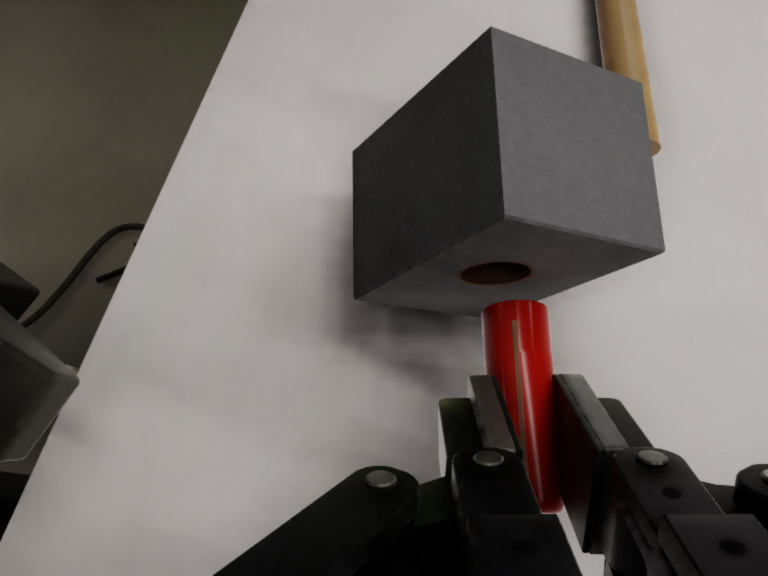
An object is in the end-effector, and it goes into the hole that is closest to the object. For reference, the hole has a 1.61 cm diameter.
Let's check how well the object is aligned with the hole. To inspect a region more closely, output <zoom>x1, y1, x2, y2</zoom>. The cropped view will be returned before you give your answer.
<zoom>340, 140, 700, 500</zoom>
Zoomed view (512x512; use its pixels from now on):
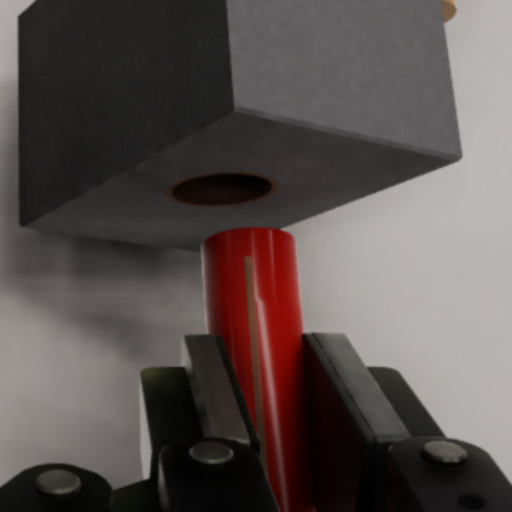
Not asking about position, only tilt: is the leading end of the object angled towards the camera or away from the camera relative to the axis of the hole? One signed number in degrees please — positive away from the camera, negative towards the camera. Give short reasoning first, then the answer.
If it were straight, the object would be seen about 75° from end-on
It's seen about 71° from end-on
Its tail end leans 75 - 71 = 4° towards the camera, so its leading end points away from the camera
=> 4
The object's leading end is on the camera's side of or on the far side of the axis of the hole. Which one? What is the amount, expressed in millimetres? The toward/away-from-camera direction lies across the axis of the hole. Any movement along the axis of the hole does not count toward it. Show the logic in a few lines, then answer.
Leading end at [248, 242], hole at [221, 190]
Gap along the axis ≈ 7.0 mm
Pushed straight in, it lands at [245, 202]
Its miss has a component of 13.7 px away from the camera
Scale that way ≈ 1.85 px/mm
Offset = 13.7 / 1.85 = 7.4 mm
=> 7.4 mm to the far side
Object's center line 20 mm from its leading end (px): [257, 361]
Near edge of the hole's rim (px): [219, 173]
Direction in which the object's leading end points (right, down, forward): [-0.01, -0.93, 0.36]
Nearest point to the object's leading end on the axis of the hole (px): [224, 231]
